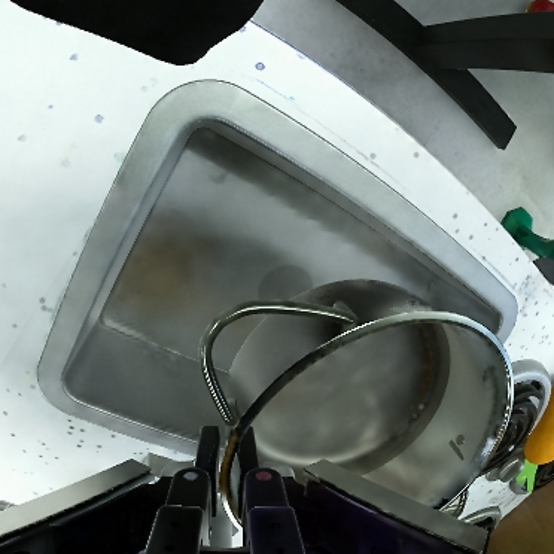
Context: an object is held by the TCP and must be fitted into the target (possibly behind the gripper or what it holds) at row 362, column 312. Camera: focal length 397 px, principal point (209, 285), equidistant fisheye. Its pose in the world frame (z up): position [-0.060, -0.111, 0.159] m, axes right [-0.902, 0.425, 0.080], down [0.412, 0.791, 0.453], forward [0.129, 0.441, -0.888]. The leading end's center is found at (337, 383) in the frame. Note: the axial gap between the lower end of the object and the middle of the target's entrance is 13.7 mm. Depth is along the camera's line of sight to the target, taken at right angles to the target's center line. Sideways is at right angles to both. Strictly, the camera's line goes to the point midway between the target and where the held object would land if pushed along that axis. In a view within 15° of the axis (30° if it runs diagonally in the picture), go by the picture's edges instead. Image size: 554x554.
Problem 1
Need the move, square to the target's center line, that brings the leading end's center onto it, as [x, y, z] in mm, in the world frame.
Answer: [7.7, -8.7, 0.0]
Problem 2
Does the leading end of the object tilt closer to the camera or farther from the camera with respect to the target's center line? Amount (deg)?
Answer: Farther, 8°
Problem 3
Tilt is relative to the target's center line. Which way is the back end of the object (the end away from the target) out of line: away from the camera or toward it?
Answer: Toward it
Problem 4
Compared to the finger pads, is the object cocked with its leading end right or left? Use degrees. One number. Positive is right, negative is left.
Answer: -5
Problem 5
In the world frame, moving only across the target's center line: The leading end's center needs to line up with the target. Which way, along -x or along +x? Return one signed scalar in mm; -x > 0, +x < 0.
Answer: -7.7
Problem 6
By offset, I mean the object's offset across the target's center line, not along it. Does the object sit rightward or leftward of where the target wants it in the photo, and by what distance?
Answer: Rightward, 7.2 mm
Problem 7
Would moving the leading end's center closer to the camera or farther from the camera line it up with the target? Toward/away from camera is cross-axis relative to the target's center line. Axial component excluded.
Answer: Closer
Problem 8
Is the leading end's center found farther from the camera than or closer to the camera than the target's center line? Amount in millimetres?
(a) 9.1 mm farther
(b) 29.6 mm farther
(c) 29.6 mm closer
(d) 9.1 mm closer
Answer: a
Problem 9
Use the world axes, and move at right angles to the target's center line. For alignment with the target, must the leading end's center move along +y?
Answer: No
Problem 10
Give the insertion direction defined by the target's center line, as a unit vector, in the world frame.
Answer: [0.00, 0.00, -1.00]
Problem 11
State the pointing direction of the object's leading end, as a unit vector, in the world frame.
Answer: [0.03, 0.14, -0.99]
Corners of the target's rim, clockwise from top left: (193, 104), (507, 320), (359, 481), (54, 392)
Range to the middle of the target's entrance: 21.1 cm
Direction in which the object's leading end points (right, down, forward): [-0.04, -0.32, 0.95]
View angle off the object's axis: 39°
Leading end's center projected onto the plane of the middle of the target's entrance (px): (329, 367)
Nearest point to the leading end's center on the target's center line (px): (319, 378)
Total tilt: 8°
